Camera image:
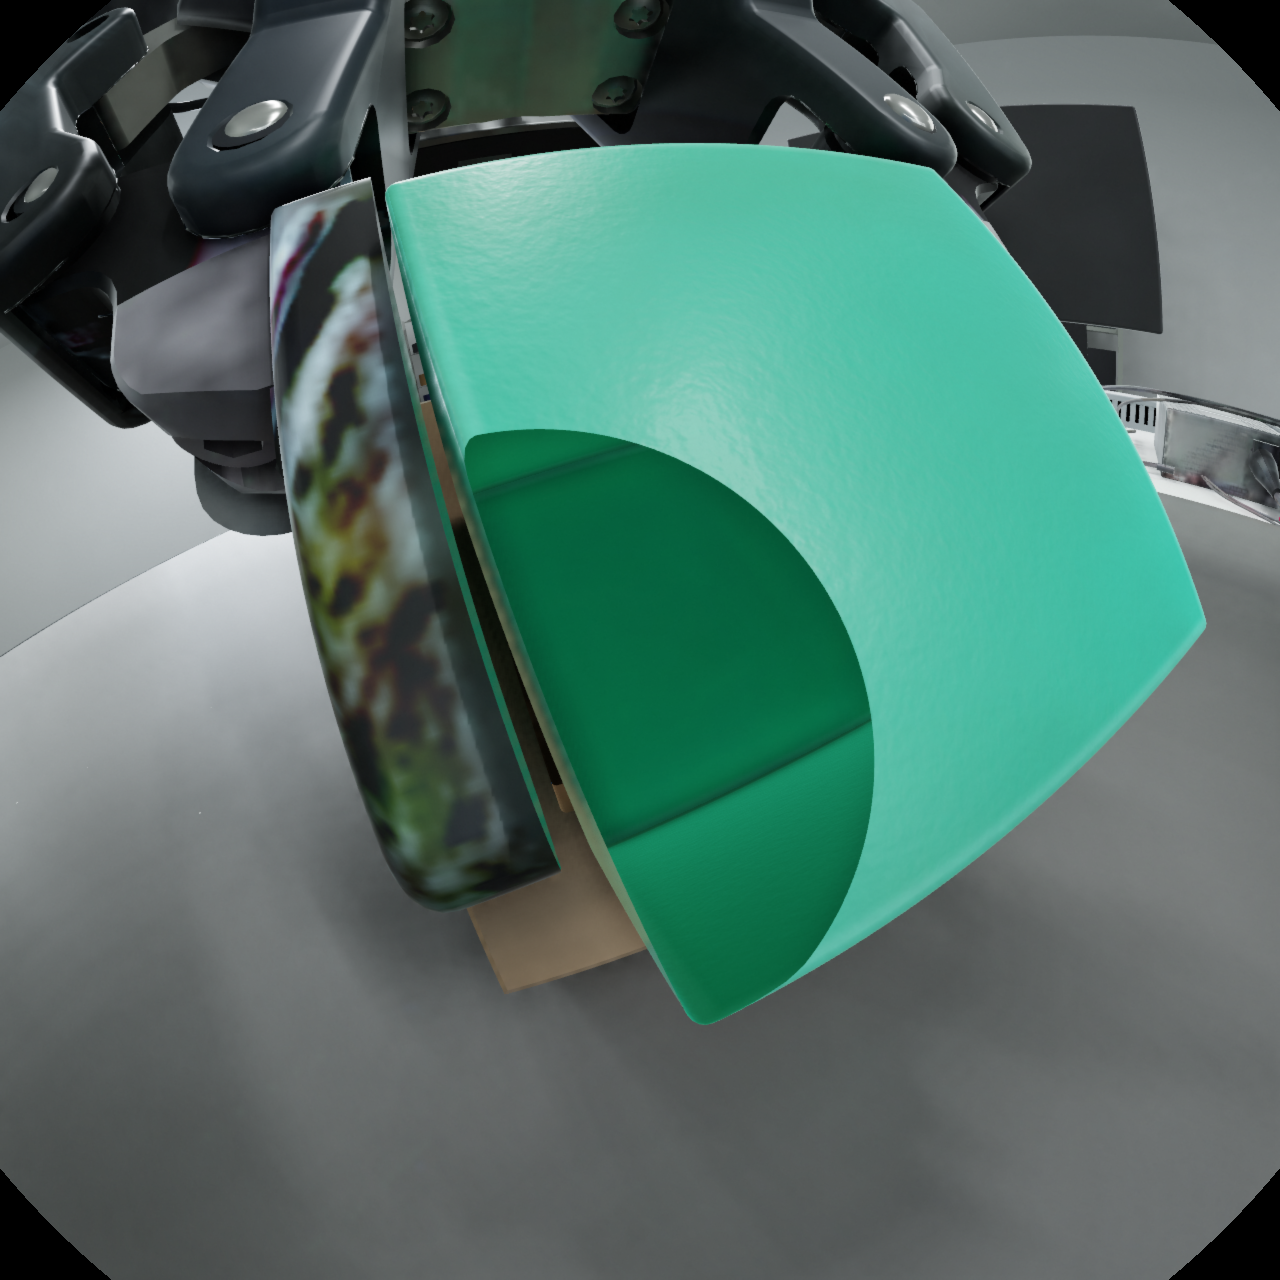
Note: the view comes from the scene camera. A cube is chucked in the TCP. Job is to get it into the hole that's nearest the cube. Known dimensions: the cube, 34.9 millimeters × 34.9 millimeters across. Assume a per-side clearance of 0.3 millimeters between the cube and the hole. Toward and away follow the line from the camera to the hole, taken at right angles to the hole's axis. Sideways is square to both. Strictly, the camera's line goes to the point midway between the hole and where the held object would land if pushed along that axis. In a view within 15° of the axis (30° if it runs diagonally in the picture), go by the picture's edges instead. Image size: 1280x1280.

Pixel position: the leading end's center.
[694, 602]

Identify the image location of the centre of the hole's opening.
[677, 588]

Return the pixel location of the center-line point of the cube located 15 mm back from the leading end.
[749, 545]

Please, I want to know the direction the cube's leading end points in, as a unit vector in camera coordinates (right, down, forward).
[-0.17, 0.21, 0.96]

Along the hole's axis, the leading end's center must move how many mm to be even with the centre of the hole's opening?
4.3 mm

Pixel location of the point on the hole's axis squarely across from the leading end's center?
[689, 580]

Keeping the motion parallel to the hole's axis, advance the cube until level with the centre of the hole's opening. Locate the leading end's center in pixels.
[682, 609]

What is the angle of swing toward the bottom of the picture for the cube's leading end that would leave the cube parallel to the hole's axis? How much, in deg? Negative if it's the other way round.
-6

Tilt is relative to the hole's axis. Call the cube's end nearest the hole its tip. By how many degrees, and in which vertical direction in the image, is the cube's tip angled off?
6° down

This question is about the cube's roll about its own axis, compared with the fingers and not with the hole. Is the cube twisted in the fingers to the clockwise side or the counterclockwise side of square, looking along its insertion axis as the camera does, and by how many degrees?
the counterclockwise side, 2 degrees

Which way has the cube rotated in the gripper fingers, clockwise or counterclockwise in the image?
Counterclockwise

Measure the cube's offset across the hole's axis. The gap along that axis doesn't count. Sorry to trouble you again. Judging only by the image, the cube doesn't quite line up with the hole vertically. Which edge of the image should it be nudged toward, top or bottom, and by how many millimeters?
Top, 2.0 mm

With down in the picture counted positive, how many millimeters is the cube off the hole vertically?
2.0 mm

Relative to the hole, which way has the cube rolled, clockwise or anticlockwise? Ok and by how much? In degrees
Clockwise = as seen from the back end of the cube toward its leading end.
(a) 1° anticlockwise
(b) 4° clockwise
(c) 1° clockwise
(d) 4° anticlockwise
d

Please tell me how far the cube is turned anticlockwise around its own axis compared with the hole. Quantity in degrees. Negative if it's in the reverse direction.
4
